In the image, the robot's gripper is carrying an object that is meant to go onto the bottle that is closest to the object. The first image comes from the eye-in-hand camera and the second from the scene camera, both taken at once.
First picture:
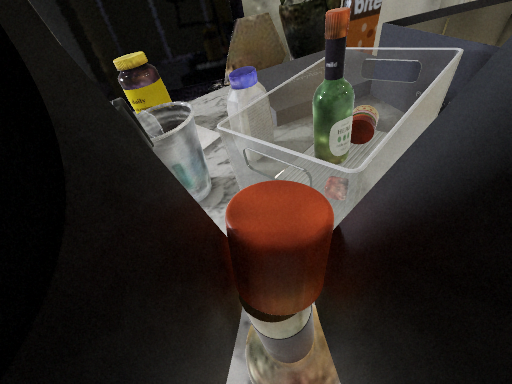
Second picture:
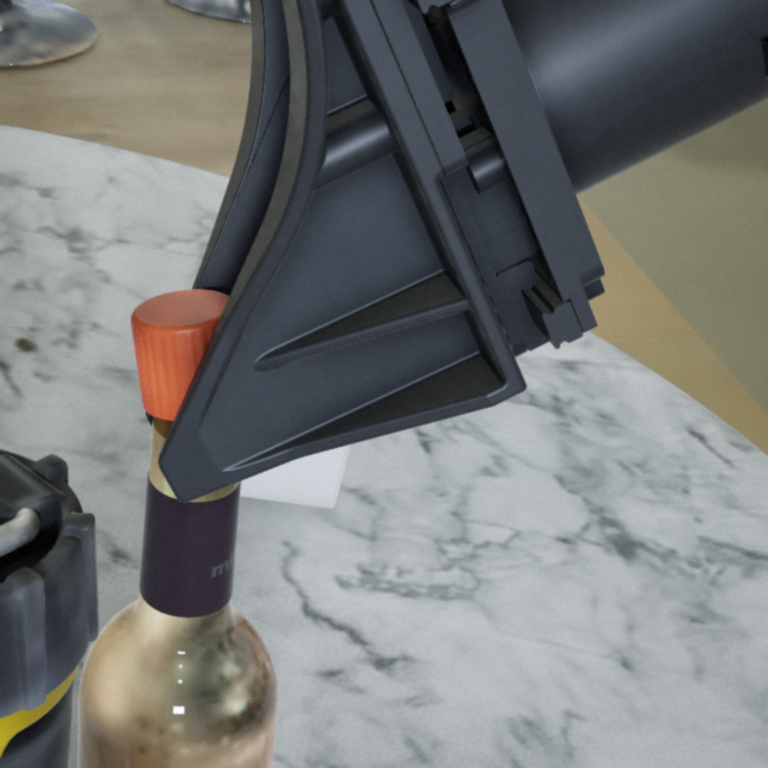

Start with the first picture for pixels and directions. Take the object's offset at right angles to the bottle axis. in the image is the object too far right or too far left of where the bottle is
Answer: too far right
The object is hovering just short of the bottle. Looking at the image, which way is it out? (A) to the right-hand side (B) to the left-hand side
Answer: A
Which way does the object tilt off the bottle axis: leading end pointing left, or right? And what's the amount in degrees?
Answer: Left, 10 deg
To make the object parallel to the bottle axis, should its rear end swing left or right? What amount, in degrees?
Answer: Left, 10 deg
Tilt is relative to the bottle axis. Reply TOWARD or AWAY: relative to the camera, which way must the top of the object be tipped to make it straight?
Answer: TOWARD
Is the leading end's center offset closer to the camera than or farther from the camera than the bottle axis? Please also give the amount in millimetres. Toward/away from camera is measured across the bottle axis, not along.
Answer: Farther, 0.1 mm
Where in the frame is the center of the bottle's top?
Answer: [272, 282]
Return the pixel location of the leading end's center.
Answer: [278, 271]
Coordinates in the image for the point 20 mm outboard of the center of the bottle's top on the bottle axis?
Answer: [260, 242]
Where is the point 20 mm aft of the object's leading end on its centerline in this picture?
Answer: [278, 213]
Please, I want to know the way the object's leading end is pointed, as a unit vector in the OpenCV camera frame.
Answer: [0.05, 0.83, 0.56]
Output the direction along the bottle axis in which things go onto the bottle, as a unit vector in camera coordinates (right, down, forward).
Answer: [0.19, 0.71, 0.68]
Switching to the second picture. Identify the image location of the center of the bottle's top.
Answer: [198, 422]
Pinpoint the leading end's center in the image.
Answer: [195, 398]
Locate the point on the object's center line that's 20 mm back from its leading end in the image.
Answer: [184, 315]
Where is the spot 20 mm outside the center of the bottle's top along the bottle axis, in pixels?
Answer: [204, 344]
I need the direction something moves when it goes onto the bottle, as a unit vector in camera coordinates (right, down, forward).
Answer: [-0.12, 0.86, 0.50]
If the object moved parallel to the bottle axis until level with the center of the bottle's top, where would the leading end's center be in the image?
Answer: [194, 417]
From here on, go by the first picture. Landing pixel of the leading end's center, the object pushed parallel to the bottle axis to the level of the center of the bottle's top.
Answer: [280, 279]
